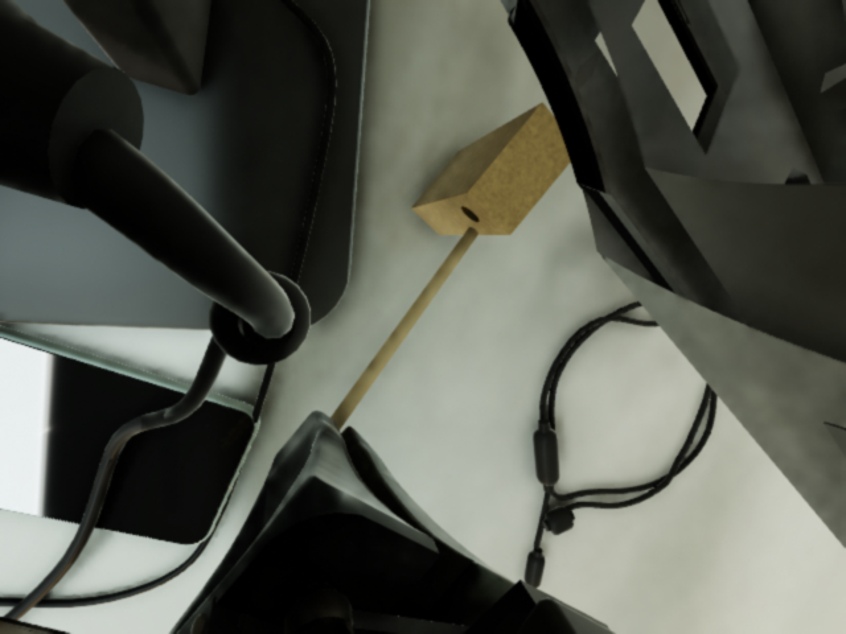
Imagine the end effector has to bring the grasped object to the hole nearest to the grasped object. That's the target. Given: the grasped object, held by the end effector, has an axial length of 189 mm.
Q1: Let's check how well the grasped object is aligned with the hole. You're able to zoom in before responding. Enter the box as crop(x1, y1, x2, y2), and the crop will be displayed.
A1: crop(400, 180, 540, 320)
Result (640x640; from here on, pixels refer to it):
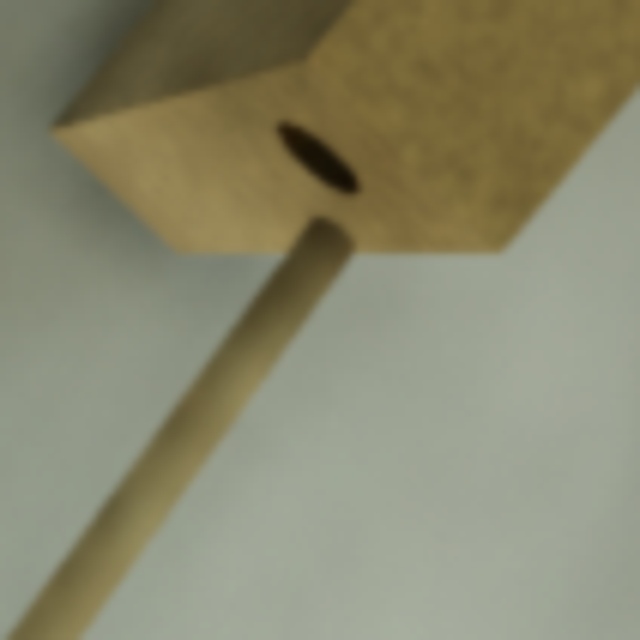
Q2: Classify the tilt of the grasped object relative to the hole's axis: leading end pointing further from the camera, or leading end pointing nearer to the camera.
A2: further
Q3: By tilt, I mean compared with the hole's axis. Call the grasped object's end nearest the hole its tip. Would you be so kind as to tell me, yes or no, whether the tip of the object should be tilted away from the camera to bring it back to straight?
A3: No
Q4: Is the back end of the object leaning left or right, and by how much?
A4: Right, 3°
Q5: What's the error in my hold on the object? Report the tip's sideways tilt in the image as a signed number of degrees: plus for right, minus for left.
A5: -3°
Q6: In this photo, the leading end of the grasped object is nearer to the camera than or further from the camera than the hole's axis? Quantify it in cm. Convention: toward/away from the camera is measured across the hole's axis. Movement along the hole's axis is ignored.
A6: 0.23 cm further
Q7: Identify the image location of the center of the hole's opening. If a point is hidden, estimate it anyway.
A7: (318, 159)
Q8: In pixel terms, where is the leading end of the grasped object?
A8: (332, 236)
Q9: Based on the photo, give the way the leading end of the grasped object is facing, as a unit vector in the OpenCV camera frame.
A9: [0.57, -0.80, 0.19]
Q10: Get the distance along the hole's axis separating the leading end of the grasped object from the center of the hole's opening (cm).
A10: 0.31
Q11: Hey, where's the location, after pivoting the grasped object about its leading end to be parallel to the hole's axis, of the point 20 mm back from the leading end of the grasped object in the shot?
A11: (168, 434)
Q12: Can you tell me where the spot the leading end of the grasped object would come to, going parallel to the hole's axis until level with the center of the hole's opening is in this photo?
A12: (358, 205)
